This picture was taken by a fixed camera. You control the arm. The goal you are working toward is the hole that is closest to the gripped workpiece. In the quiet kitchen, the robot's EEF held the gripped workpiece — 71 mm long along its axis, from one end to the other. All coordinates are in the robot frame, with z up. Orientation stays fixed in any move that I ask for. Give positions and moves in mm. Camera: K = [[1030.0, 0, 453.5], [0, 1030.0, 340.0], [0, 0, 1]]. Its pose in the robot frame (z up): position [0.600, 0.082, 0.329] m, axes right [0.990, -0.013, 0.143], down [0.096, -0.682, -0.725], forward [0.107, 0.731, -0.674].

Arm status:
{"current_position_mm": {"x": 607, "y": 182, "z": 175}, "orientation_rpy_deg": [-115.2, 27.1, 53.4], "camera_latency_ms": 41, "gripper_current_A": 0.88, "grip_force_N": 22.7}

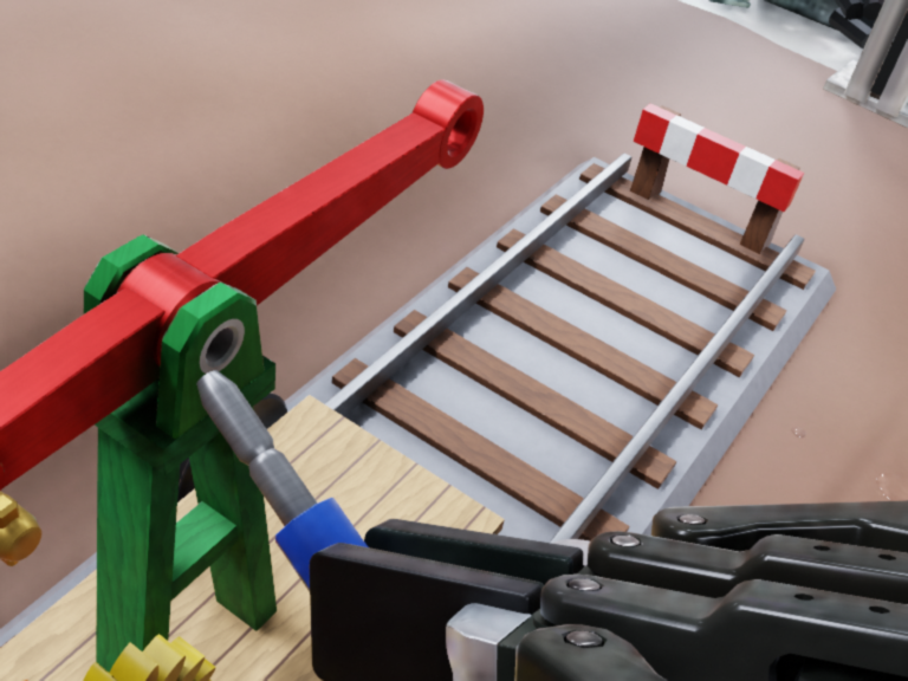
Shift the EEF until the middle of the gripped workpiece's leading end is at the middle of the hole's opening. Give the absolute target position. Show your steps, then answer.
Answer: Now at {"x": 607, "y": 182, "z": 175}
Move by {"x": 1, "y": 10, "z": -1}
x: 607 + 1 = 608
y: 182 + 10 = 192
z: 175 - 1 = 174
=> {"x": 608, "y": 192, "z": 174}
